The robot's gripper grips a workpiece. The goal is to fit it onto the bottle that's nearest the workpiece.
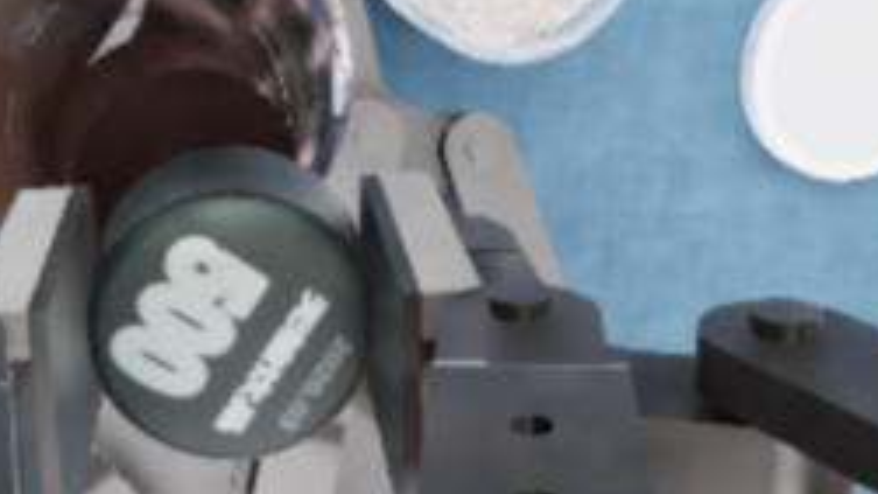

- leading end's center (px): (231, 273)
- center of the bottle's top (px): (188, 180)
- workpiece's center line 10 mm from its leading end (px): (231, 311)
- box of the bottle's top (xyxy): [73, 67, 299, 286]
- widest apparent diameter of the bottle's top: 229 px
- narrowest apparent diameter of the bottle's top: 214 px
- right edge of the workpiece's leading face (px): (364, 271)
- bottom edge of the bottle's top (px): (191, 287)
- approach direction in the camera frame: [-0.26, -0.30, 0.92]
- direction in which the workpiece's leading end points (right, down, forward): [-0.05, -0.32, 0.94]
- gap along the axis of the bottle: 5.1 mm
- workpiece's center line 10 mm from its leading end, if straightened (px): (252, 308)
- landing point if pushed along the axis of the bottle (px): (221, 257)

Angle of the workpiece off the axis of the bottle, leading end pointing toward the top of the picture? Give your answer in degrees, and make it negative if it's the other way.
1

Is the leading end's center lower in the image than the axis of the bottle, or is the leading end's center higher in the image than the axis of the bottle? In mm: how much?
lower, 9.0 mm

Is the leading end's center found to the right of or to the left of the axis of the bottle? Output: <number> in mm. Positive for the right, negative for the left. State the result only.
3.4
